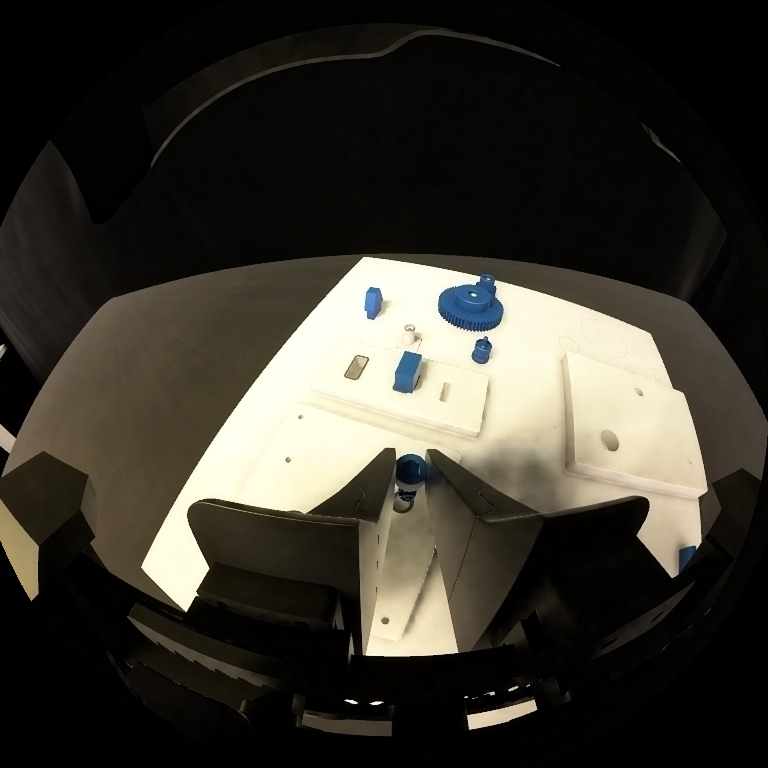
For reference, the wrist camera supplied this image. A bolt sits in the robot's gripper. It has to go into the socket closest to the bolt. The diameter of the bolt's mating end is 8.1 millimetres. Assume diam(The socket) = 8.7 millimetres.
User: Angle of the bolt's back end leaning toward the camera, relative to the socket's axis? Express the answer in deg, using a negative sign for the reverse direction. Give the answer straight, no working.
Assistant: -1.0

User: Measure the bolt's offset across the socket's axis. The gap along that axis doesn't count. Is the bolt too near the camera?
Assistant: Yes

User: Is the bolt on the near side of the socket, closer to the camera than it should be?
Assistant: Yes

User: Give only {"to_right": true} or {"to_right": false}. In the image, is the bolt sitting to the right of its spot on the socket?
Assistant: {"to_right": true}

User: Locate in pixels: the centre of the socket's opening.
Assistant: [401, 502]

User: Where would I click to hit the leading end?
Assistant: [407, 493]

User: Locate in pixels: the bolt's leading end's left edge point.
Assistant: [398, 491]

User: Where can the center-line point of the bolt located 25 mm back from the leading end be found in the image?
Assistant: [410, 472]

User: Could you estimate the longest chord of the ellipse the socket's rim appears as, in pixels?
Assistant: 17 px

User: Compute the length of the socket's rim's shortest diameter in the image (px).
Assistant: 16 px

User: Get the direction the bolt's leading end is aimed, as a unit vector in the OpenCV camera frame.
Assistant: [0.02, 0.65, 0.76]

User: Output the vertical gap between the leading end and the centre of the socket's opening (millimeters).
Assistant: 21.8 mm

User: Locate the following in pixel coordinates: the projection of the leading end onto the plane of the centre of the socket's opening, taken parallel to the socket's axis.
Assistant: [405, 505]

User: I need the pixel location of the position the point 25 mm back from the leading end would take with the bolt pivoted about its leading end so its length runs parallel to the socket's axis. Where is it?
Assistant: [410, 473]
